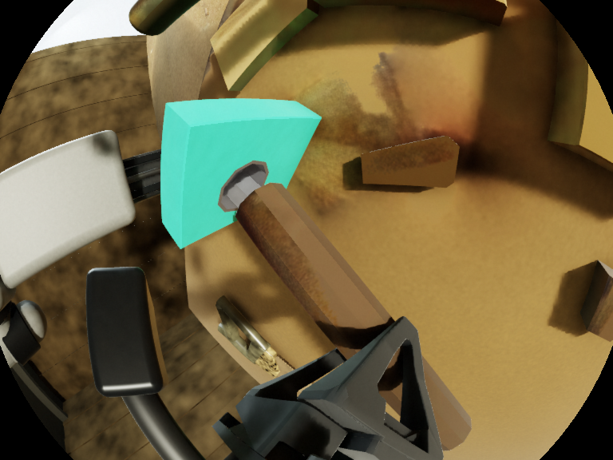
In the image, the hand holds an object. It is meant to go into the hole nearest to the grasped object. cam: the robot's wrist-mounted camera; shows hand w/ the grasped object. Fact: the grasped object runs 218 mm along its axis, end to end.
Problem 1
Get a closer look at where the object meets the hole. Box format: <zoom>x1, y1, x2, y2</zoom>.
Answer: <zoom>210, 100, 480, 370</zoom>
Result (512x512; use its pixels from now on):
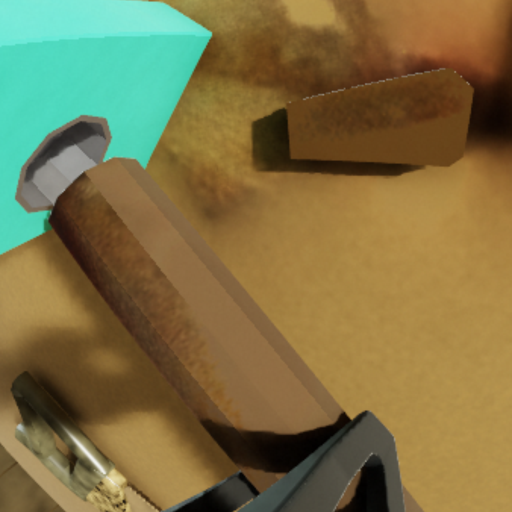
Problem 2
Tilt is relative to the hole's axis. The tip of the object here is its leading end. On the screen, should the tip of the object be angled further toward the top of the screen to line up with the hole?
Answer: No
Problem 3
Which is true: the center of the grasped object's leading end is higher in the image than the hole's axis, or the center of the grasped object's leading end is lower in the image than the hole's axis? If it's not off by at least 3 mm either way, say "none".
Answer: none
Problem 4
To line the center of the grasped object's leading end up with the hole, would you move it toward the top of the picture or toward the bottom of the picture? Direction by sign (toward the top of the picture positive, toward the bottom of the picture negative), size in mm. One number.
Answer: 0
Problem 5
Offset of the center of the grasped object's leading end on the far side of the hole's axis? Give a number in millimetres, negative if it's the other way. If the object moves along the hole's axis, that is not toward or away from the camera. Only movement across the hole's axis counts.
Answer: 2
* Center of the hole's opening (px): [65, 166]
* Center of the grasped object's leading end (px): [93, 194]
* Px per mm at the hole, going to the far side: 1.5
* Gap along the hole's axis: 14 mm
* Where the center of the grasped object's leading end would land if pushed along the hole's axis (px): [66, 168]
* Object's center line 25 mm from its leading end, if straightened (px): [146, 245]
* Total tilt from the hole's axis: 7.7°
